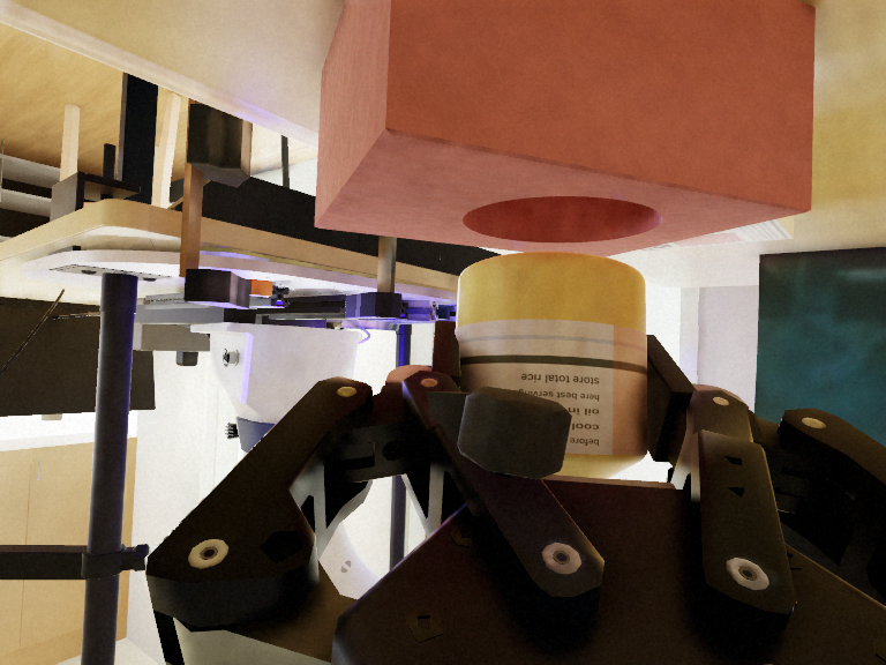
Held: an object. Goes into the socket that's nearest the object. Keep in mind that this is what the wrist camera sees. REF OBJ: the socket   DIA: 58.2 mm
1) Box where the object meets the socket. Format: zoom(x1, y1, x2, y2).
zoom(350, 100, 690, 440)
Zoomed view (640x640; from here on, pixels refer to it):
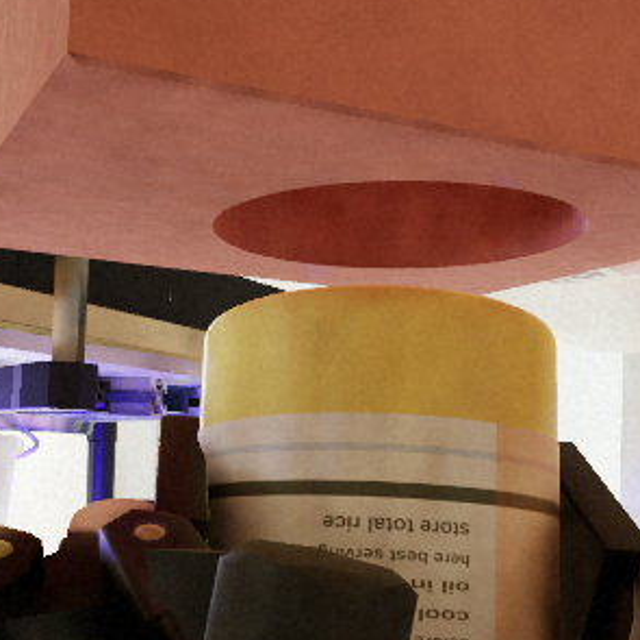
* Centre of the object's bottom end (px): (375, 328)
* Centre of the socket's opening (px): (394, 232)
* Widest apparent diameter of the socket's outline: 377 px
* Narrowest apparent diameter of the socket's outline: 88 px
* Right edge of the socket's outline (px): (587, 231)
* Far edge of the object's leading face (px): (375, 366)
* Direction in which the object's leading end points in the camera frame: [0.06, -0.99, 0.15]
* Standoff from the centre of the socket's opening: 15 mm
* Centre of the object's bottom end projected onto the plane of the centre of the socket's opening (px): (378, 233)
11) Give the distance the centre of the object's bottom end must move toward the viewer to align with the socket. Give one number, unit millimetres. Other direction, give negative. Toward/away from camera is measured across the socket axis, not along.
+1
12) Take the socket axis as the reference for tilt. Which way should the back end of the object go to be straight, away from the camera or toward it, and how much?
Away from the camera, 7.2 degrees.
